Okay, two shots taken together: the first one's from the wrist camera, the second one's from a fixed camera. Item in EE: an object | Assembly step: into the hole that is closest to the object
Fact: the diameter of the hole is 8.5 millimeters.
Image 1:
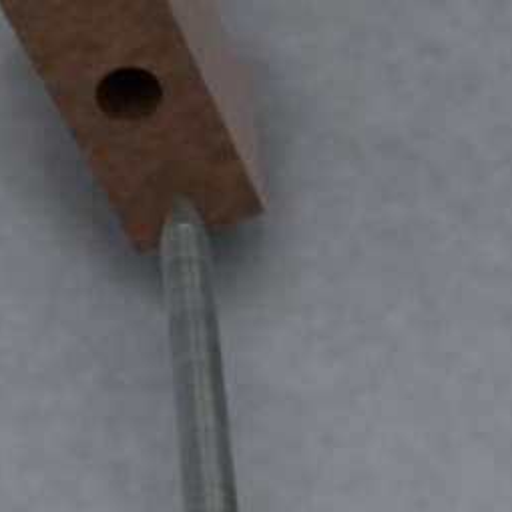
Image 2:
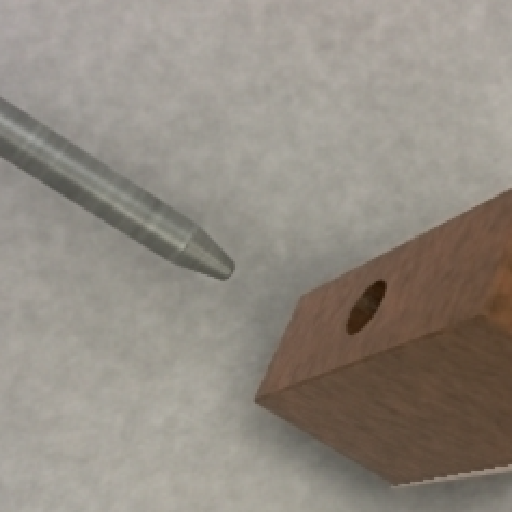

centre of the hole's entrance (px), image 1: x=129, y=94
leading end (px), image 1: x=180, y=203
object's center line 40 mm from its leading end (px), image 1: x=204, y=445
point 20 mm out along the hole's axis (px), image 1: x=137, y=202
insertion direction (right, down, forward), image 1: [-0.06, -0.83, 0.55]
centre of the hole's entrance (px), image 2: x=365, y=307
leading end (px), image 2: x=230, y=272
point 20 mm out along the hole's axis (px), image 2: x=240, y=224
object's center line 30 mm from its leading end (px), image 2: x=20, y=139
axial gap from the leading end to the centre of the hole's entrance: 17 mm
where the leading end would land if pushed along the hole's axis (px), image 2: x=336, y=340
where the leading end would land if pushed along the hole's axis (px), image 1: x=172, y=112

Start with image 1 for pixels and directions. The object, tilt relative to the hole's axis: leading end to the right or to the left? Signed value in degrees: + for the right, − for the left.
0

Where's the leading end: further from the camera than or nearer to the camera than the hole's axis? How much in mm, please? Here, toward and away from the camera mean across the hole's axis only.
further, 3 mm

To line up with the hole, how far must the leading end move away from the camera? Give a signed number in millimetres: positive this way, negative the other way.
-3

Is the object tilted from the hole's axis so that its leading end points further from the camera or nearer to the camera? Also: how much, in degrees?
0°

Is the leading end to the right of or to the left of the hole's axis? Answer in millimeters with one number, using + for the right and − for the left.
5

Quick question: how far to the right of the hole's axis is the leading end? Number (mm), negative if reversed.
5
